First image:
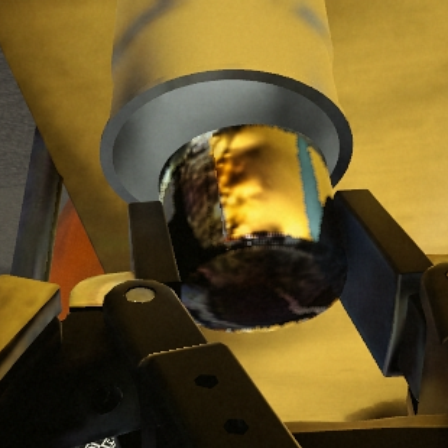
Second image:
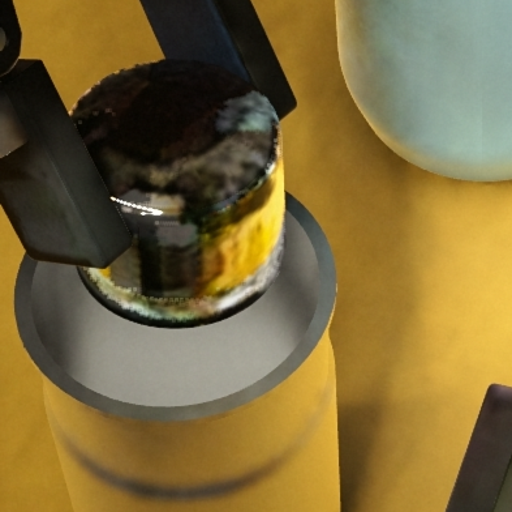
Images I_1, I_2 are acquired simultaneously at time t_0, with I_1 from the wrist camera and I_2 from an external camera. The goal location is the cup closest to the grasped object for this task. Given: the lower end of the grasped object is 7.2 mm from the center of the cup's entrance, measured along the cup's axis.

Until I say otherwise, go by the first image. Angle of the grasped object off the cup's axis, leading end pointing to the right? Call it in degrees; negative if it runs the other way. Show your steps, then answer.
Leading end at x=241, y=177
30 mm back along its center line: x=255, y=291
If it were straight, that would be at x=247, y=293
The difference has a component of 8.7 px to the right
At about 4.98 px/mm, that's 8.7 / 4.98 = 1.7 mm
Its rear end leans asin(1.7 / 30) = 3° that way, so its leading end points to the left
=> -3
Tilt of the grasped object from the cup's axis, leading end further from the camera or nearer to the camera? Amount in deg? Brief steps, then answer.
If it were straight, the grasped object would be seen about 52° from end-on
It's seen about 51° from end-on
Its rear end leans 52 - 51 = 1° nearer to the camera, so its leading end points further from the camera
=> further, 1 degree
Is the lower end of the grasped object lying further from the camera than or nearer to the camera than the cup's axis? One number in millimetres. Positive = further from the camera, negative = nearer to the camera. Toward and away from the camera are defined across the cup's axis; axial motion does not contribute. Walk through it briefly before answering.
The first image: leading end at x=241, y=177, cup at x=223, y=156
The second image: leading end at x=180, y=248, cup at x=176, y=289
Let g be the gap along the axis, d the offset away from the first image's camera, and s the offset to the right in the first image
s ≈ 3.8 mm
In the first image it looks 5.0 mm out along the axis: 0.77 g + 0.64 d - 0.01 s = 5.0
In the second image it looks 7.0 mm out along the axis: 0.6 g - 0.53 d + 0.6 s = 7.0
Solving: g = 7.2 mm, d = -0.8 mm
=> -0.8
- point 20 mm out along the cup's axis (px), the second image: x=165, y=220
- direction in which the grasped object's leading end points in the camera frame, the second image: [-0.03, 0.65, 0.76]
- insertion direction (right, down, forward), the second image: [-0.01, 0.61, 0.79]
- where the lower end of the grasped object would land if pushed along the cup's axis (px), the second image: x=184, y=272
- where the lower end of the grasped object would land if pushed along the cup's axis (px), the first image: x=239, y=153
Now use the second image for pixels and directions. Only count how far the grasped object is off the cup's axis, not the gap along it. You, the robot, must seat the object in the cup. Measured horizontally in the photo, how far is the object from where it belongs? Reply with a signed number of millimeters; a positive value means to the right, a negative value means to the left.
+2.0 mm
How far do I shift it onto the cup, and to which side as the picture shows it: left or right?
2.0 mm to the left
